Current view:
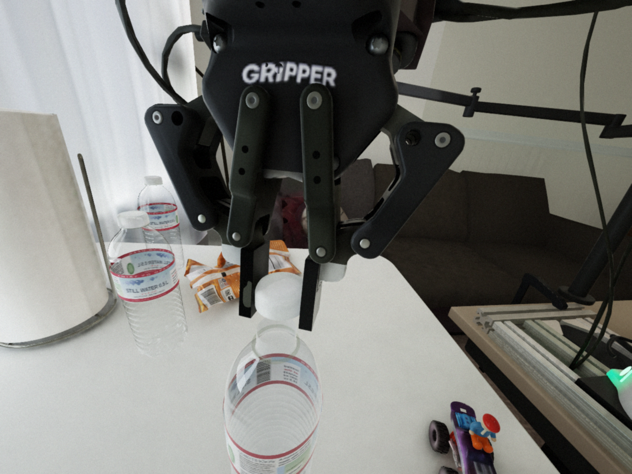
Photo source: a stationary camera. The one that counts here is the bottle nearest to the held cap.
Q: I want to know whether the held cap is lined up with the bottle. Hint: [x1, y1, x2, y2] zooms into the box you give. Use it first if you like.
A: [230, 270, 340, 380]
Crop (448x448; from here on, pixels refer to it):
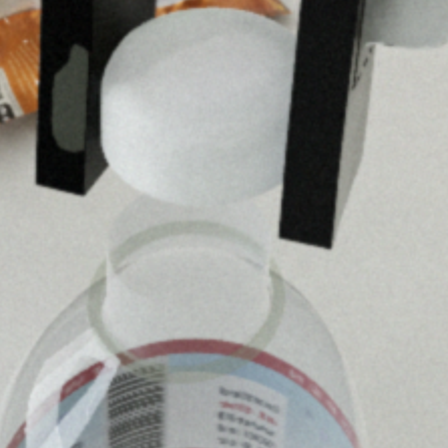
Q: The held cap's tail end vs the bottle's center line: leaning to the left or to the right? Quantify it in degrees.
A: 1° left
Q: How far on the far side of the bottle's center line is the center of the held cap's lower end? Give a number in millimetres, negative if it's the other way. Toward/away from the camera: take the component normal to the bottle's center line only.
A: 4
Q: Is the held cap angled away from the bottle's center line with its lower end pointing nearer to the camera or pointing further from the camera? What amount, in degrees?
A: 1° further
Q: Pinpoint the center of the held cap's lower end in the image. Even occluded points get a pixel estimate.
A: (209, 131)
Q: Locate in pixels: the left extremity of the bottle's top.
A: (106, 239)
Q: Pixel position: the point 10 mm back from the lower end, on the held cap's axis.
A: (211, 70)
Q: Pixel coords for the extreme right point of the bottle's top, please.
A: (272, 238)
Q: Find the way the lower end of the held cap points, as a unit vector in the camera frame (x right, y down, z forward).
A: [-0.08, 0.91, 0.41]
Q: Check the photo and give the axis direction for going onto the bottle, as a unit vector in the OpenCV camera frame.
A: [-0.10, 0.91, 0.40]
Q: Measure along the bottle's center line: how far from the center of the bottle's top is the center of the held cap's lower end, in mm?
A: 15 mm
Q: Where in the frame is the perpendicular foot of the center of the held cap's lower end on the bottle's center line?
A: (194, 151)
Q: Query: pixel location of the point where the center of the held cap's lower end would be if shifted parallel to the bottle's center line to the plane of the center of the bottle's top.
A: (205, 217)
